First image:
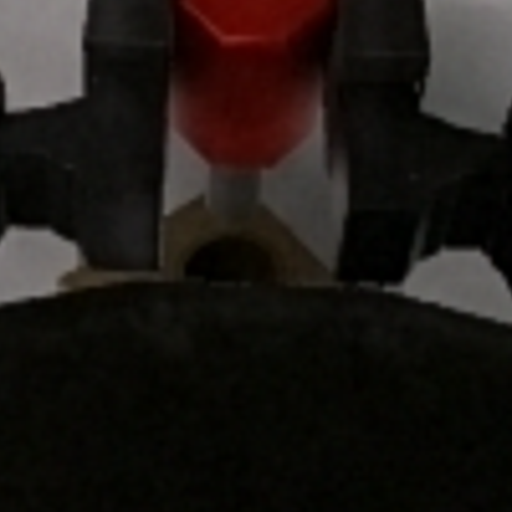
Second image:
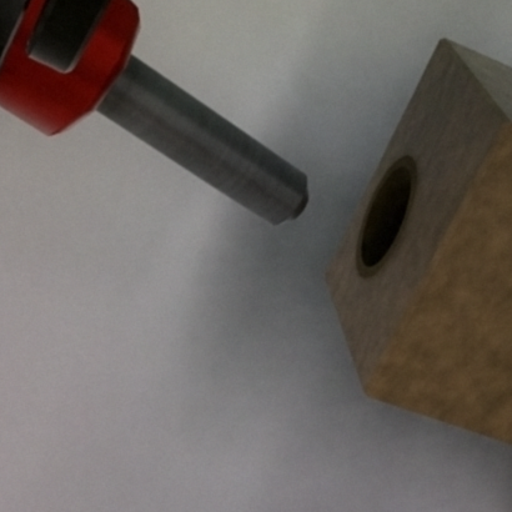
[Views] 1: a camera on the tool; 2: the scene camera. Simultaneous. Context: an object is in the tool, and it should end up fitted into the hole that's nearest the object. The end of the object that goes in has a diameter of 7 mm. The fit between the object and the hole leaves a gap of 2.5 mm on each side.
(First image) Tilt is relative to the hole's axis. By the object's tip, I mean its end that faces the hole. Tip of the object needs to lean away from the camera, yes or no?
No
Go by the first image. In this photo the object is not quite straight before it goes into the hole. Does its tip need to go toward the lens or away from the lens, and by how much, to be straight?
Toward the lens, 15°
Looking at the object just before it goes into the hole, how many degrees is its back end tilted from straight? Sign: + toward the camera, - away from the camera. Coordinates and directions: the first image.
+15°
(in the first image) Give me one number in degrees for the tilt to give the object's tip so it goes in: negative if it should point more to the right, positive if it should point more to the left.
-4°
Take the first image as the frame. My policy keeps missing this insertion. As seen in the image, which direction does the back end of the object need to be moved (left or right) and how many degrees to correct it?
Left, 4 degrees
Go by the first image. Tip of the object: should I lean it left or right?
Right.
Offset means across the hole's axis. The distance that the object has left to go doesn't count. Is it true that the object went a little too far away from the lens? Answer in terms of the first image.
Yes
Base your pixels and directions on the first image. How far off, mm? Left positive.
-1 mm
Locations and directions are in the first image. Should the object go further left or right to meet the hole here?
left
